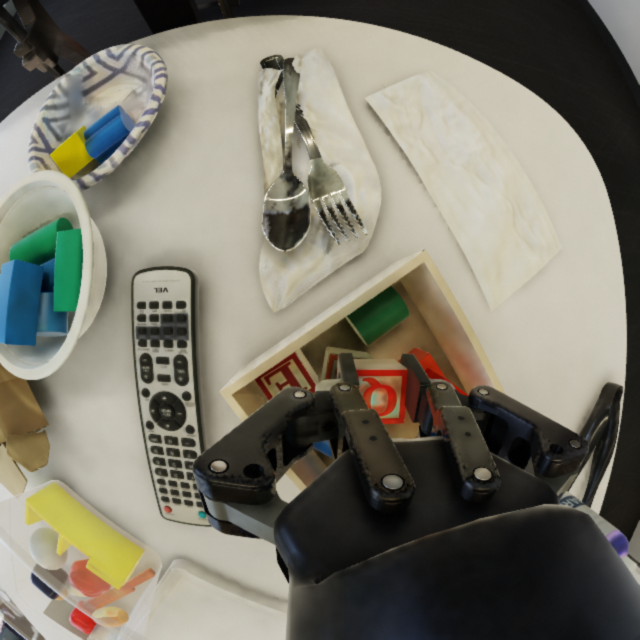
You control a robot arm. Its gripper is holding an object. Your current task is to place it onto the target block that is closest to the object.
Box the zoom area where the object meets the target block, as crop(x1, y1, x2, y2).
crop(260, 310, 410, 460)
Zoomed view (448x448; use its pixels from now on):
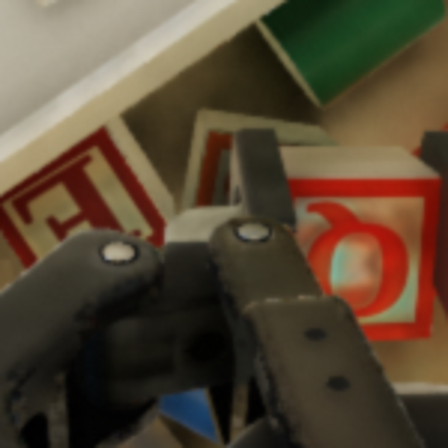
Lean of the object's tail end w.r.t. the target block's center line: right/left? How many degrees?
1.2° left
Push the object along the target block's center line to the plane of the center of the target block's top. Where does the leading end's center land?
(321, 211)
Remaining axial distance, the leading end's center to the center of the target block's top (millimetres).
6.0 mm
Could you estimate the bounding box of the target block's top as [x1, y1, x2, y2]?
[181, 128, 349, 286]
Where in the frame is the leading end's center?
(327, 219)
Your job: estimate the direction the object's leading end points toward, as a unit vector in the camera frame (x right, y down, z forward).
[-0.02, -0.05, 1.00]
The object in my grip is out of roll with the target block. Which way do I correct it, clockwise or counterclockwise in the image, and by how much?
Clockwise, by 8.2°.
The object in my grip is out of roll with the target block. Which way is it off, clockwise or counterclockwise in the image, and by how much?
Counterclockwise, by 8.2°.
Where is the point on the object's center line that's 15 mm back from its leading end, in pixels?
(340, 239)
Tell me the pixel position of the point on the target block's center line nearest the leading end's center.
(269, 217)
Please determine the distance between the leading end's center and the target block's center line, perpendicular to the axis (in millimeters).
11.7
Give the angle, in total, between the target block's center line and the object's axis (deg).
1.3
